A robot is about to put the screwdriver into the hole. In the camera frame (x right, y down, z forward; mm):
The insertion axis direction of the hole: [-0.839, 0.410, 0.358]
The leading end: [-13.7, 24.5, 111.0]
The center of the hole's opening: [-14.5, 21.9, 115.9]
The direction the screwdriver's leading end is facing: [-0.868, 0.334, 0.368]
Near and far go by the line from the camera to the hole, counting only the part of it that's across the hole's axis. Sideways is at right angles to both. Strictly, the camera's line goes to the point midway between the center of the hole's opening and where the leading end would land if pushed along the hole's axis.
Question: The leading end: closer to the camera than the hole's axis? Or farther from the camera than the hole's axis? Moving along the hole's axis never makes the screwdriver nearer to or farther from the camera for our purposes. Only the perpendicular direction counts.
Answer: Closer
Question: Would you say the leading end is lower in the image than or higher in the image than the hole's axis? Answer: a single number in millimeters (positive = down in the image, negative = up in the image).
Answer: 3
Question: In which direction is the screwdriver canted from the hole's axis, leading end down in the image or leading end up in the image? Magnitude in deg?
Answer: 5° up
